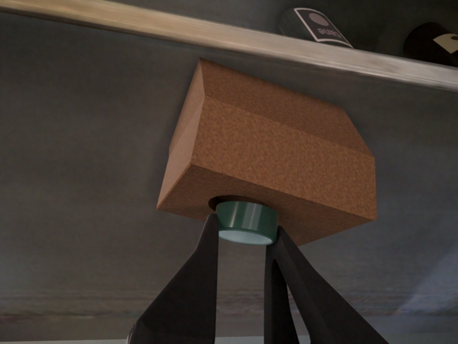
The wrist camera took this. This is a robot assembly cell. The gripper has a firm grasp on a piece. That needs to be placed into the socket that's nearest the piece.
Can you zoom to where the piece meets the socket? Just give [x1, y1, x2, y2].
[180, 160, 330, 310]
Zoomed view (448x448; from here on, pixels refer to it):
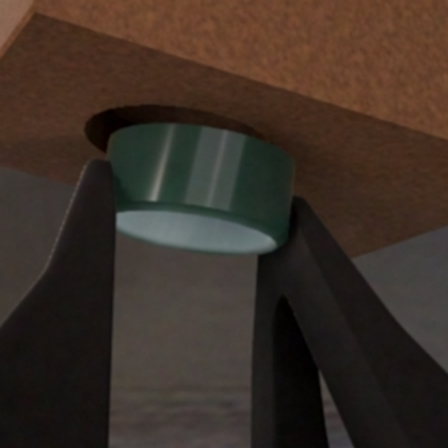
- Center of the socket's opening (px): (179,144)
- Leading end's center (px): (201,155)
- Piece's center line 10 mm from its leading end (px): (192,220)
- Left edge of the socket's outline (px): (83,130)
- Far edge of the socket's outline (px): (175,175)
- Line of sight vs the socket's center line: 70 degrees
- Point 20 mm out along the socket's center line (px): (161,272)
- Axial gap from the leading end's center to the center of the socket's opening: 2.7 mm
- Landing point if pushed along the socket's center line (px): (203,138)
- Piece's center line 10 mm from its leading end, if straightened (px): (192,219)

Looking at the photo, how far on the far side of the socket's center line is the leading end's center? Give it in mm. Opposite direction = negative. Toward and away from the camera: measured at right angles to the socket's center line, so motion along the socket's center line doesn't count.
-3.9

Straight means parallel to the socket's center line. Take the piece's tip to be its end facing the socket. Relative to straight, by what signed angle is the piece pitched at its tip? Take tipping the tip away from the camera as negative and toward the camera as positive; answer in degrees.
+4°

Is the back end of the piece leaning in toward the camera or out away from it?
away

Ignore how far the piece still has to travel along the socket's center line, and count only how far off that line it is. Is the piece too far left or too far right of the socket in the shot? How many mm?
Right, 3.5 mm

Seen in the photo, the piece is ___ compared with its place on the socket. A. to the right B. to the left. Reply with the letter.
A
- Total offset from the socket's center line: 5.3 mm
